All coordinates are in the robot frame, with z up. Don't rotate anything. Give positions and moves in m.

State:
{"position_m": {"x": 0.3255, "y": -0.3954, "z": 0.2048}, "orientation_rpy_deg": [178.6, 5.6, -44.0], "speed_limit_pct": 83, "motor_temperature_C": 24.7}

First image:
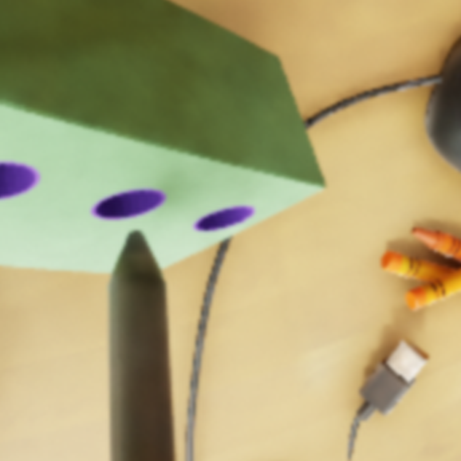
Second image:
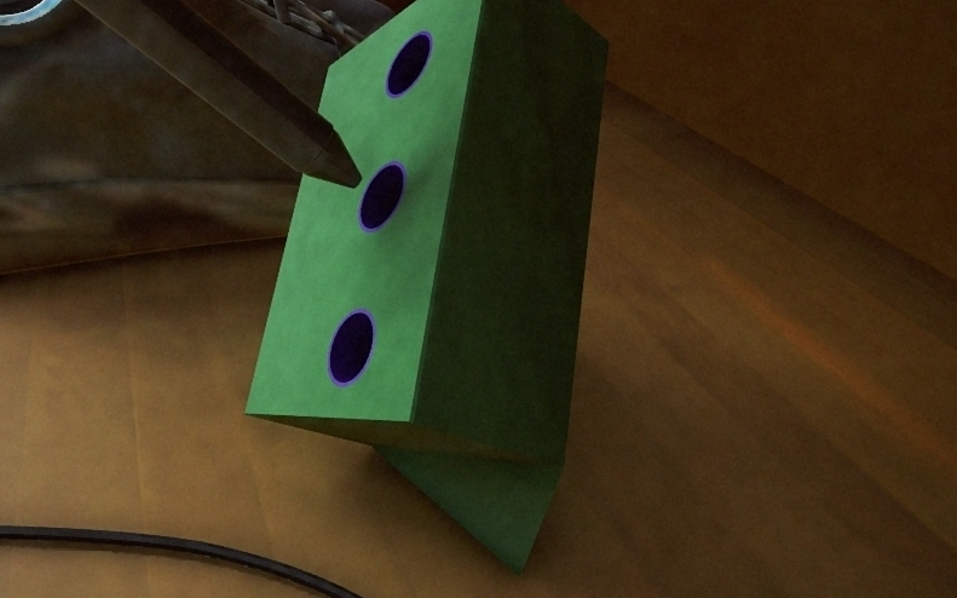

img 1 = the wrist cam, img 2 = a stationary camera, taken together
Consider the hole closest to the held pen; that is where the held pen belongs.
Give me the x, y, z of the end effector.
{"x": 0.3255, "y": -0.3954, "z": 0.2048}
